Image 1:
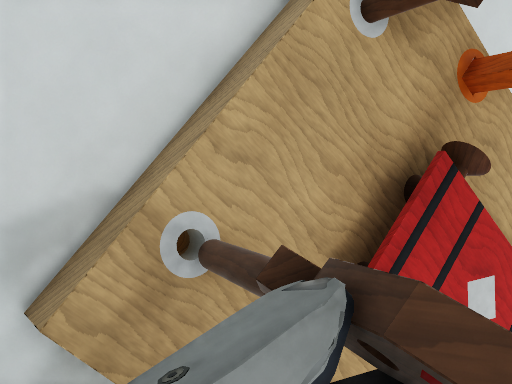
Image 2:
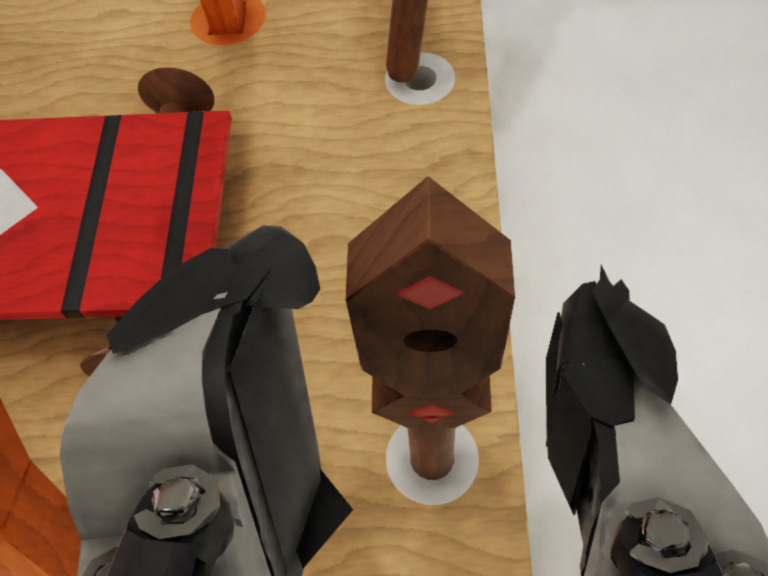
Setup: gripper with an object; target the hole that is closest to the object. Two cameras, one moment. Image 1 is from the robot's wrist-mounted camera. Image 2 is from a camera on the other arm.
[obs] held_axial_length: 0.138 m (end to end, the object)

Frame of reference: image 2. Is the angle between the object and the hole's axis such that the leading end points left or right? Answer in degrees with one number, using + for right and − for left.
-8.1
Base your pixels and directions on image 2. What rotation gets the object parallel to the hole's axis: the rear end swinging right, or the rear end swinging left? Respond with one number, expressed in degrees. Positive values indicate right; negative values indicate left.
-8.1
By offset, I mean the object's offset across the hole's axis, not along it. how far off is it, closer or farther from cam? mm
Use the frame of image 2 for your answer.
closer, 1.5 mm
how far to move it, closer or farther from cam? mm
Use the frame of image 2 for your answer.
farther, 1.5 mm
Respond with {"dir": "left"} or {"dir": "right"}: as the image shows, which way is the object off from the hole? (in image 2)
{"dir": "left"}
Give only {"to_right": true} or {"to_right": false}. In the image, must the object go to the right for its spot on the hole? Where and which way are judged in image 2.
{"to_right": true}
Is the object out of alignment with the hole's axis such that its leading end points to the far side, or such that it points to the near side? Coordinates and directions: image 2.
near side
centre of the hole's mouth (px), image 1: [191, 244]
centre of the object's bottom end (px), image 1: [209, 253]
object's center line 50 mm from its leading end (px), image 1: [263, 276]
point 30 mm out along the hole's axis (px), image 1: [233, 254]
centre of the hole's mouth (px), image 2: [420, 78]
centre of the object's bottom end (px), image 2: [400, 74]
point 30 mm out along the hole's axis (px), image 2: [418, 7]
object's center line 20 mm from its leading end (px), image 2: [407, 23]
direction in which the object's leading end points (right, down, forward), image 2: [-0.08, 0.58, 0.81]
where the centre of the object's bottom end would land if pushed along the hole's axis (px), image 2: [401, 82]
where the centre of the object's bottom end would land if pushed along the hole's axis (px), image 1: [205, 252]
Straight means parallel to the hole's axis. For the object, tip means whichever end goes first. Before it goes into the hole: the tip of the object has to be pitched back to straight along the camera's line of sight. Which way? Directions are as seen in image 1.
Toward the lens
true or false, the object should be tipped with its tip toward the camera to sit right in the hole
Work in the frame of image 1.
true
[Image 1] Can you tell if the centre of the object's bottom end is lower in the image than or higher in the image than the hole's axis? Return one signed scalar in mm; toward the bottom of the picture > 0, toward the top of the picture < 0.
1.4
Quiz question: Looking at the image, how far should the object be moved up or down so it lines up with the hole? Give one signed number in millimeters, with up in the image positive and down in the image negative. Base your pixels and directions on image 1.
+1.4 mm
